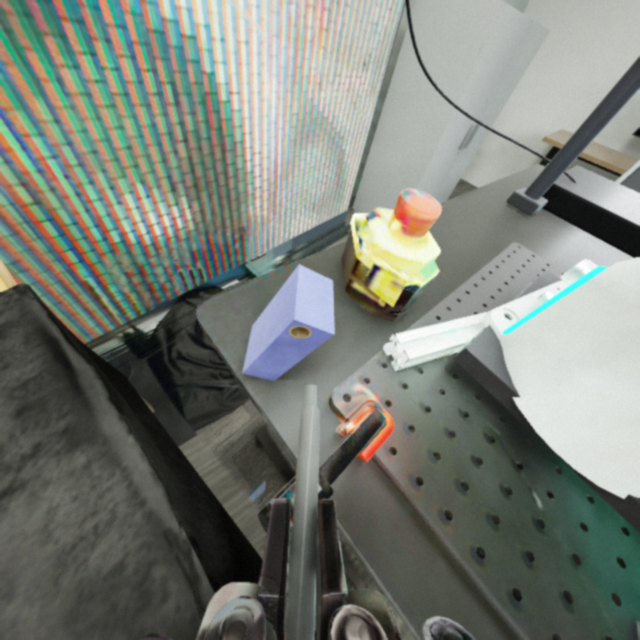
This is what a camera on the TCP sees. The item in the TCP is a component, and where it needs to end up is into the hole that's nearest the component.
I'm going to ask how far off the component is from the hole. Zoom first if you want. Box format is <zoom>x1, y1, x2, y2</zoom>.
<zoom>250, 310, 410, 470</zoom>
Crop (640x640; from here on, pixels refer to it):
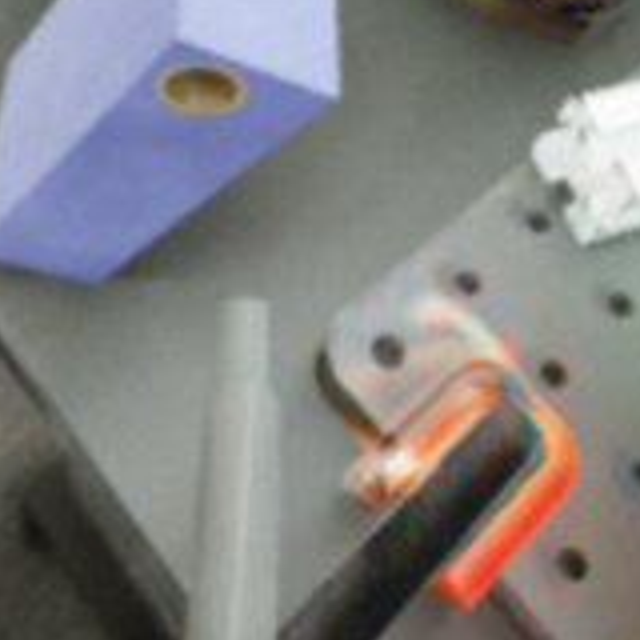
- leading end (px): (245, 306)
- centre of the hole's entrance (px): (201, 89)
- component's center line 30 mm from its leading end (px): (233, 551)
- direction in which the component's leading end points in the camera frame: [0.03, -0.80, 0.60]
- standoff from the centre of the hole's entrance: 33.8 mm
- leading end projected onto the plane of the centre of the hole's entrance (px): (252, 98)
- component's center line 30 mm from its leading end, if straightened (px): (238, 552)

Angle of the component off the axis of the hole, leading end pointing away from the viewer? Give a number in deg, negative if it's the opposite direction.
0

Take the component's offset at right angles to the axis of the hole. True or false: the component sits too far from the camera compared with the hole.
True

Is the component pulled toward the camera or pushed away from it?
pushed
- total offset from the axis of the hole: 8.2 mm
